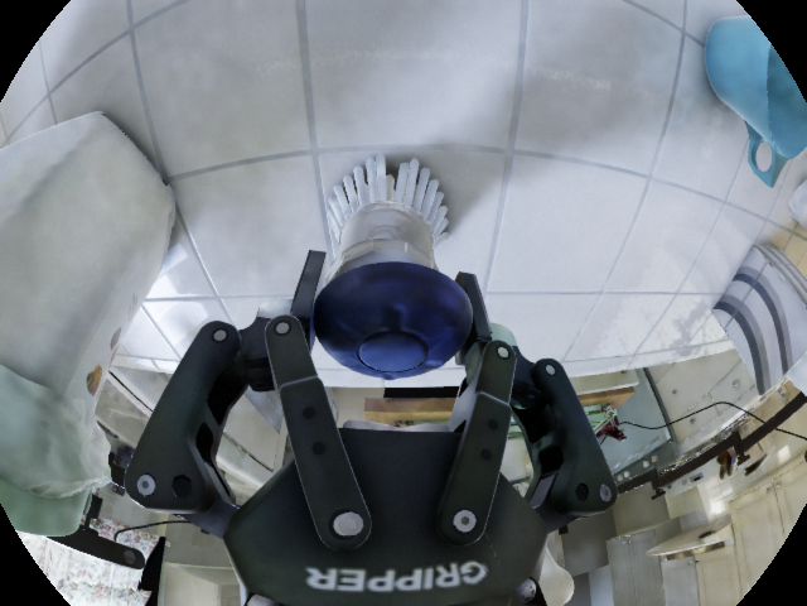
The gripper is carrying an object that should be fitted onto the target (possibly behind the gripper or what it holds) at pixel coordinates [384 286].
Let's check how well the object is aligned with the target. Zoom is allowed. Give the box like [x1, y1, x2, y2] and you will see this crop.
[260, 100, 540, 380]
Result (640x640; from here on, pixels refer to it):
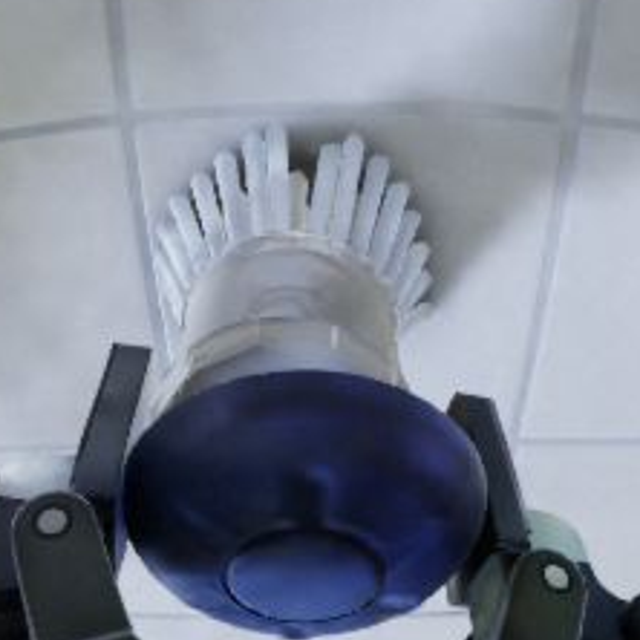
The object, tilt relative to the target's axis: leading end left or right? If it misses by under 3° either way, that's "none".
none
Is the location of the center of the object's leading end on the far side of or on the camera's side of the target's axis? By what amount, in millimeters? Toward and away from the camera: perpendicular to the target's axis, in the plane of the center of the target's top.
7.6 mm to the camera's side
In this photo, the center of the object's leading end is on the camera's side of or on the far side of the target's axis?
camera's side
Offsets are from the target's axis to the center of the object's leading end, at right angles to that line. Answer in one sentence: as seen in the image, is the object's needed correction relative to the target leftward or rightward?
Its needed correction is leftward.
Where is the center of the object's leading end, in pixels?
(303, 510)
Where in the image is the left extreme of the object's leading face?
(123, 505)
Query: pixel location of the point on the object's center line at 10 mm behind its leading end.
(303, 559)
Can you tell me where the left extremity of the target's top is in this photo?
(155, 422)
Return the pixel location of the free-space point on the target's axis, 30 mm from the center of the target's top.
(279, 546)
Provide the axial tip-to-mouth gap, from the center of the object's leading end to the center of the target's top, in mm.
28.5
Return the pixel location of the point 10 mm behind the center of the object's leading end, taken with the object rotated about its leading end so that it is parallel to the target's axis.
(302, 559)
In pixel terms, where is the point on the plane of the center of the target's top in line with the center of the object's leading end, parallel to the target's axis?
(306, 397)
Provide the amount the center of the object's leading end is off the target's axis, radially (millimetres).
8.5
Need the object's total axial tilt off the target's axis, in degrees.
1
